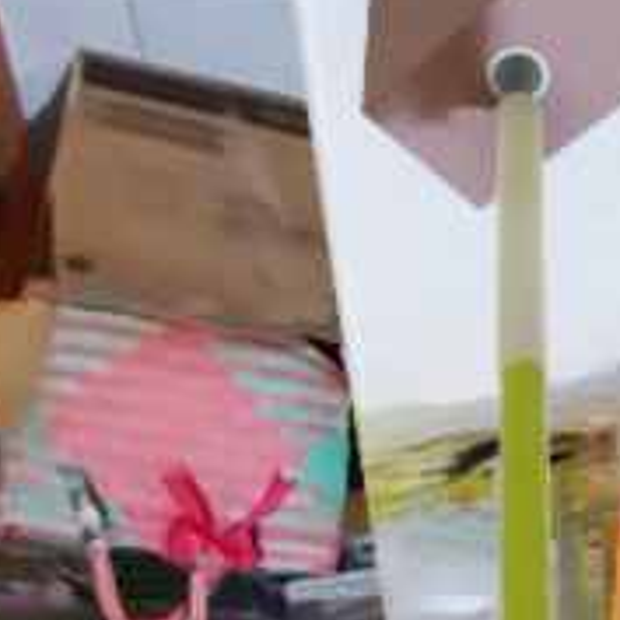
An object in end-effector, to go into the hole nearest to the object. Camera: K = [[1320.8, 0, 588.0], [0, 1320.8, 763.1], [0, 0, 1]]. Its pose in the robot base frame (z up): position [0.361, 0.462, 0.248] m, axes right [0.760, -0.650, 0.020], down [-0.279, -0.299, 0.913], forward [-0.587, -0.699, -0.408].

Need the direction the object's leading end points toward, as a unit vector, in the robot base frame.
[-0.06, -0.04, -1.00]
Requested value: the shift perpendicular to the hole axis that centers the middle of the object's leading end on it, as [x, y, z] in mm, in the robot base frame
[2.1, 2.5, 0.0]
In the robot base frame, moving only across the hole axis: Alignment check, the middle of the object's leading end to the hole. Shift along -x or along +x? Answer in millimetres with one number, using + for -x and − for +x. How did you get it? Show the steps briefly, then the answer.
Move right ≈ -0.2 mm, along [0.73, -0.69, 0.00]
Move farther from the camera ≈ -3.3 mm, along [-0.69, -0.73, 0.00]
x: -0.2 × 0.73 + -3.3 × -0.69 = 2.1 mm
So: -2.1
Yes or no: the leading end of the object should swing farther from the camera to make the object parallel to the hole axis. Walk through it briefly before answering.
Leading end at (519, 105)
50 mm back along its center line: (522, 315)
If it were straight, that would be at (518, 331)
The difference has a component of 16.2 px closer to the camera
At about 4.57 px/mm, that's 16.2 / 4.57 = 3.5 mm
Its tail end leans asin(3.5 / 50) = 4° that way, so its leading end points farther from the camera
So: No
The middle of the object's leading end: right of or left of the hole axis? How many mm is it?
0.2 mm right
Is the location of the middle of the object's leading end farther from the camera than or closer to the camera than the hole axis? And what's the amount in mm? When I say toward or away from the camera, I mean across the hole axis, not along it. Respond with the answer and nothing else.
3.3 mm farther
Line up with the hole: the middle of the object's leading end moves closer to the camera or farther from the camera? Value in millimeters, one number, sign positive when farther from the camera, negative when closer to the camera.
-3.3
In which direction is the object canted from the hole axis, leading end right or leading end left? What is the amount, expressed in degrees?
1° left
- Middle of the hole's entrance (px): (518, 76)
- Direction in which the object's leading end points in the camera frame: [-0.03, -0.88, 0.47]
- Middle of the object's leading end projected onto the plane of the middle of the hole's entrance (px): (519, 92)
